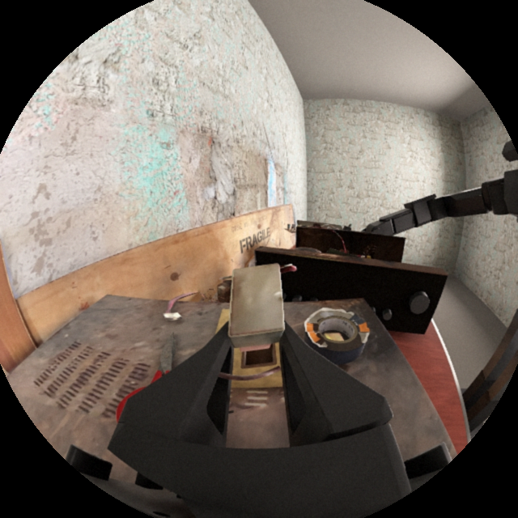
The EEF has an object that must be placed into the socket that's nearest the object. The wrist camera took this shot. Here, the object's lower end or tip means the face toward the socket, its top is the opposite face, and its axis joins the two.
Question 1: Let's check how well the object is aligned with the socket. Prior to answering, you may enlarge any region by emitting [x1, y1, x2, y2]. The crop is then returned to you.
[170, 210, 340, 380]
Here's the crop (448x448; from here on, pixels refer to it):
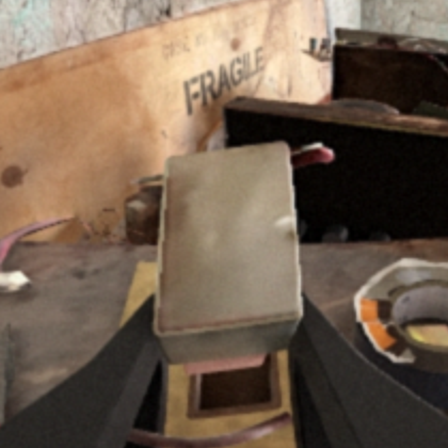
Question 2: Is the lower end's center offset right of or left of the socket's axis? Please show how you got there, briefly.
Lower end at x=224, y=310, socket at x=234, y=362
Gap along the axis ≈ 24.6 mm
Pushed straight in, it lands at x=227, y=370
Its miss has a component of 7.6 px left
Scale that way ≈ 3.23 px/mm
Offset = 7.6 / 3.23 = 2.4 mm
Answer: Left
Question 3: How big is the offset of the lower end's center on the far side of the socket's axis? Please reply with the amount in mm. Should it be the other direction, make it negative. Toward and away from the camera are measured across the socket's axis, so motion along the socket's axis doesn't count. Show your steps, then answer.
Lower end at x=224, y=310, socket at x=234, y=362
Gap along the axis ≈ 24.6 mm
Pushed straight in, it lands at x=227, y=370
Its miss has a component of 7.1 px closer to the camera
Scale that way ≈ 2.21 px/mm
Offset = 7.1 / 2.21 = 3.2 mm
Answer: -3.2
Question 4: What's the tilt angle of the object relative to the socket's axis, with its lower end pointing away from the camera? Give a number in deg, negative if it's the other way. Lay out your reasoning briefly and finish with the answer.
If it were straight, the object would be seen about 51° from end-on
It's seen about 18° from end-on
Its top leans 51 - 18 = 33° closer to the camera, so its lower end points farther from the camera
Answer: 33
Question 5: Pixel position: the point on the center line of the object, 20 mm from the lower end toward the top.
x=222, y=285
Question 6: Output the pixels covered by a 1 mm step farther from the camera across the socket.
2.2
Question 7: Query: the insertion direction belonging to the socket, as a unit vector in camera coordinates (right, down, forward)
[0.03, 0.95, 0.32]
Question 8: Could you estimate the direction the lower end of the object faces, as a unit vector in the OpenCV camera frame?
[0.00, 0.62, 0.79]
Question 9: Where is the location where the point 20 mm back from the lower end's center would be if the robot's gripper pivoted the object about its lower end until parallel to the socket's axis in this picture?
x=221, y=250
